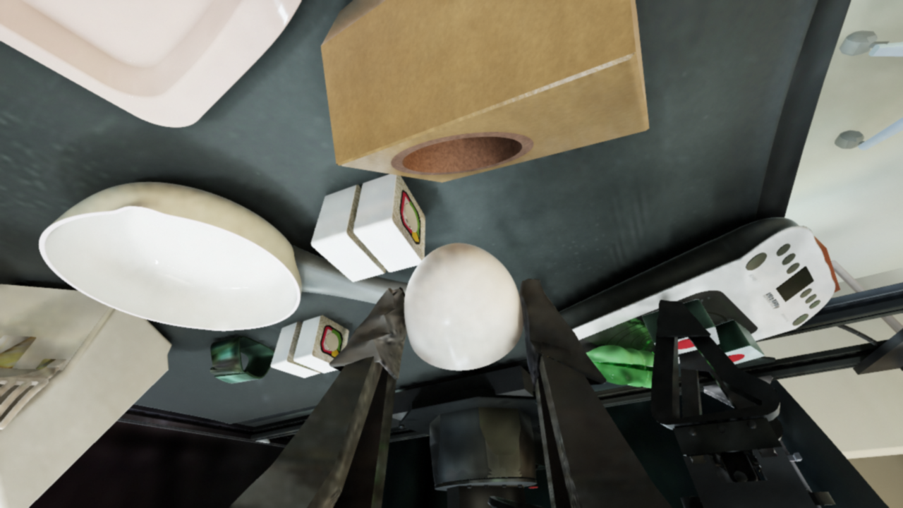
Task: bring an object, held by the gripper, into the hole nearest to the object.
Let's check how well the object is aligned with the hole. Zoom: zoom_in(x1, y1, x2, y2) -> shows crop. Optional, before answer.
zoom_in(280, 90, 610, 420)
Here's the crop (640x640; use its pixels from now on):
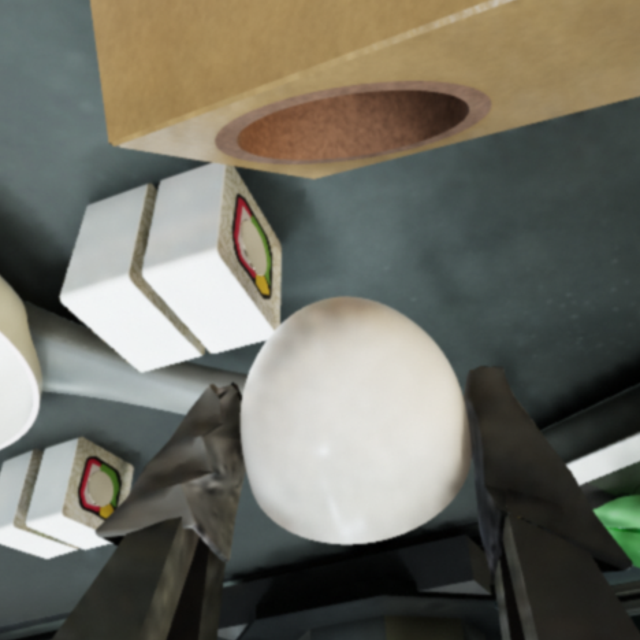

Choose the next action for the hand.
Tilt the object's tail end 31° toward the viewer, pivoting on its leading end. Shift the object 7 mm to the right and 11 mm away from the viewer. Then guide it straight in.
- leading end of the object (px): (332, 311)
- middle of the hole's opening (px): (352, 130)
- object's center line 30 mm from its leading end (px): (358, 453)
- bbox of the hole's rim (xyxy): [236, 90, 468, 159]
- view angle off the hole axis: 76°
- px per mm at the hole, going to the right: 6.0
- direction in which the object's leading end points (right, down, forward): [-0.15, -0.83, -0.53]
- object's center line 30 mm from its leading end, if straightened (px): (356, 505)
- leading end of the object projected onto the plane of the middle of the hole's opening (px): (309, 118)
